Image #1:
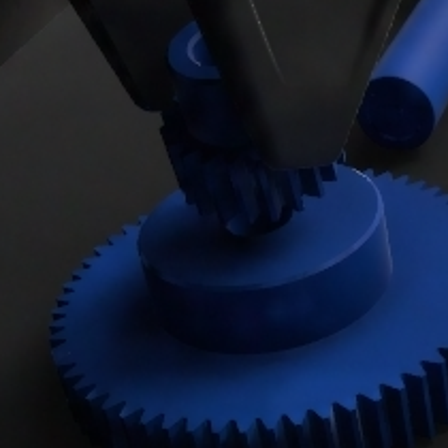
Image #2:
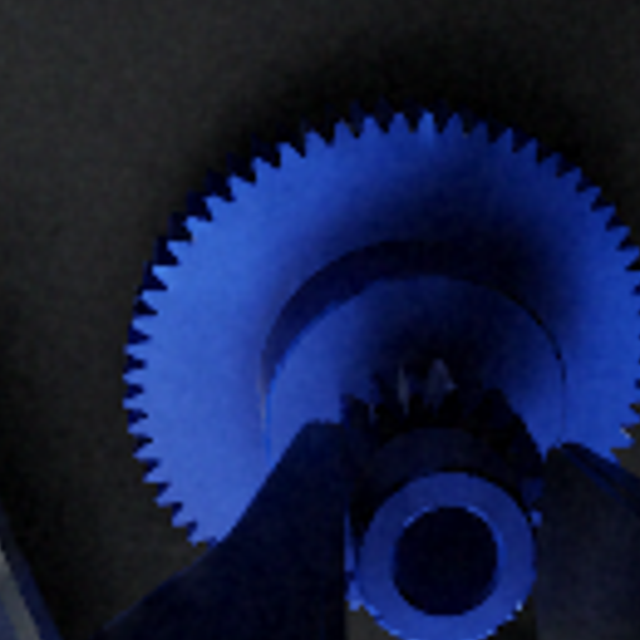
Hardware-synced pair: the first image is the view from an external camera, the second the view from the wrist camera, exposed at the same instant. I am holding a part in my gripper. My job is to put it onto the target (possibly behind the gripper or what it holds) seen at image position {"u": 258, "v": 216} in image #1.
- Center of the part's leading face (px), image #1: (262, 165)
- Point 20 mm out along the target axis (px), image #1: (230, 82)
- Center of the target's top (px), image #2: (420, 418)
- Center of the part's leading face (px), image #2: (422, 469)
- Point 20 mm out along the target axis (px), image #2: (464, 530)
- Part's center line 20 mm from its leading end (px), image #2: (447, 558)
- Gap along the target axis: 7 mm
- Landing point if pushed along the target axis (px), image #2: (409, 431)
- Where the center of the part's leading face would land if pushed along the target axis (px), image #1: (271, 213)
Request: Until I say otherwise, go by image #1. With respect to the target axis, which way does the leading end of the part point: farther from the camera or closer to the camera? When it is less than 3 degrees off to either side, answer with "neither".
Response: Farther
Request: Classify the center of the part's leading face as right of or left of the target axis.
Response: Right
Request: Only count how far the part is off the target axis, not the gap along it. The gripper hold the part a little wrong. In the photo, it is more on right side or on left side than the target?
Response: Right side
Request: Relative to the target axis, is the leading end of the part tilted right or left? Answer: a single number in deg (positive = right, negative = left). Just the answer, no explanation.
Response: 4
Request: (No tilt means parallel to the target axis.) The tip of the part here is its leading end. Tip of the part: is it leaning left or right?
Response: Right.
